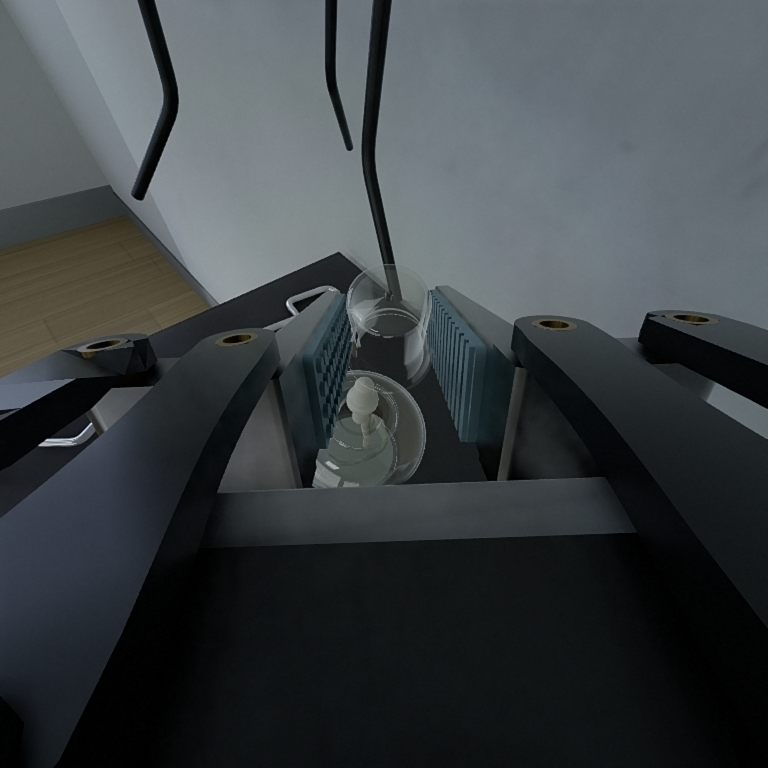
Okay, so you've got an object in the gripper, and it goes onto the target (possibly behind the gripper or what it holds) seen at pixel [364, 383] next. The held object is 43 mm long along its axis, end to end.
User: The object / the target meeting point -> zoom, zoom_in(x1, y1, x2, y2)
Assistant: zoom_in(300, 260, 480, 440)
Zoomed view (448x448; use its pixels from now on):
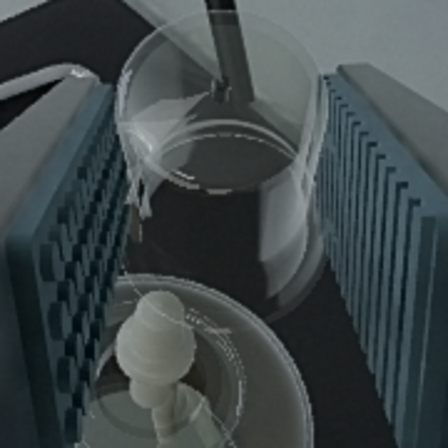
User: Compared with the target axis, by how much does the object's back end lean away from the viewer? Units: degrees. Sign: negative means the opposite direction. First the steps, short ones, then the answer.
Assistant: If it were straight, the object would be seen about 38° from end-on
It's seen about 22° from end-on
Its back end leans 38 - 22 = 16° toward the viewer, so its bottom points away from the viewer
So: -16
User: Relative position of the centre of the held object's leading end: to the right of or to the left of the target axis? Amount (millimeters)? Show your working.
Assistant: Bottom at (223, 230), target at (161, 306)
Gap along the axis ≈ 37.9 mm
Pushed straight on, it lands at (198, 343)
Its miss has a component of 42.9 px to the right
Scale that way ≈ 4.86 px/mm
Offset = 42.9 / 4.86 = 8.8 mm
So: 8.8 mm right
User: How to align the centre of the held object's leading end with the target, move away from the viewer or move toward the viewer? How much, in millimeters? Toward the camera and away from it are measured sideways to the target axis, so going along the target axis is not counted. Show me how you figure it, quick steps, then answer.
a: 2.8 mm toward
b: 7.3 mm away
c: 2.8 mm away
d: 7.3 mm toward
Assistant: Bottom at (223, 230), target at (161, 306)
Gap along the axis ≈ 37.9 mm
Pushed straight on, it lands at (198, 343)
Its miss has a component of 30.5 px toward the viewer
Scale that way ≈ 4.18 px/mm
Offset = 30.5 / 4.18 = 7.3 mm
So: b
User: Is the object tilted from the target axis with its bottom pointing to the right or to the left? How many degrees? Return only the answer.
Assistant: 6° right
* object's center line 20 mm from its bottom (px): (222, 175)
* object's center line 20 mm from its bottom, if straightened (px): (243, 144)
